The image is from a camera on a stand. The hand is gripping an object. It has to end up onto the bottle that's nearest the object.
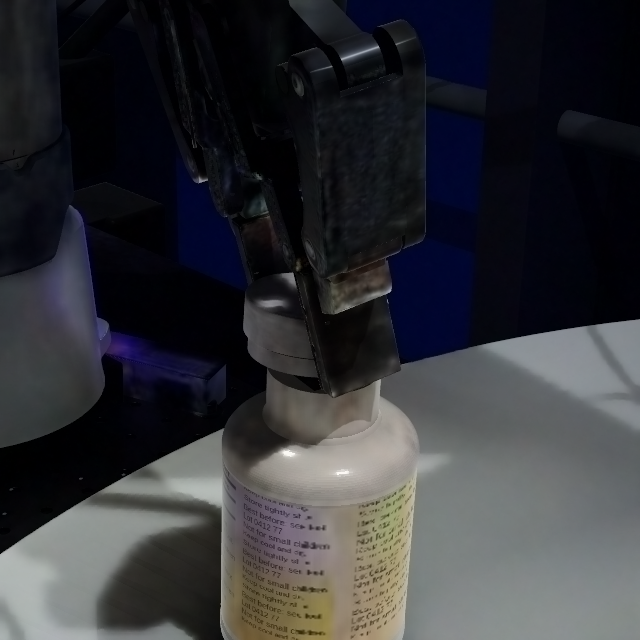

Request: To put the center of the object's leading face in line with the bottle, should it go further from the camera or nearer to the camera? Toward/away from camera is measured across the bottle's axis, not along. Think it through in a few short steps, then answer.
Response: Lower end at (312, 350), bottle at (324, 365)
Gap along the axis ≈ 3.7 mm
Pushed straight on, it lands at (312, 362)
Its miss has a component of 2.7 px further from the camera
Scale that way ≈ 1.7 px/mm
Offset = 2.7 / 1.7 = 1.6 mm
Final answer: Nearer

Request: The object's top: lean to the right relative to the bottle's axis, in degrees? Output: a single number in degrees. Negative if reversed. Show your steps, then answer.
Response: Lower end at (312, 350)
10 mm back along its center line: (315, 317)
If it were straight, that would be at (314, 318)
The difference has a component of 1.2 px to the right
At about 3.63 px/mm, that's 1.2 / 3.63 = 0.3 mm
Its top leans asin(0.3 / 10) = 2° that way, so its lower end points to the left
Final answer: 2

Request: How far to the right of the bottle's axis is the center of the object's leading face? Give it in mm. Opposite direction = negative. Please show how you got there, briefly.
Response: Lower end at (312, 350), bottle at (324, 365)
Gap along the axis ≈ 3.7 mm
Pushed straight on, it lands at (312, 362)
Its miss has a component of 12.4 px to the left
Scale that way ≈ 3.58 px/mm
Offset = 12.4 / 3.58 = 3.5 mm
Final answer: -3.5

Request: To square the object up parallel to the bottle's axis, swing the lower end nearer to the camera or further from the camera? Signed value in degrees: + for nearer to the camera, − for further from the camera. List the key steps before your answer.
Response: Lower end at (312, 350)
10 mm back along its center line: (315, 317)
If it were straight, that would be at (314, 318)
The difference has a component of 1.4 px further from the camera
At about 1.61 px/mm, that's 1.4 / 1.61 = 0.9 mm
Its top leans asin(0.9 / 10) = 5° that way, so its lower end points nearer to the camera
Final answer: -5
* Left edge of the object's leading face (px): (247, 345)
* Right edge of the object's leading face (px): (377, 355)
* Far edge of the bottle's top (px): (325, 339)
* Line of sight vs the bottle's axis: 62°
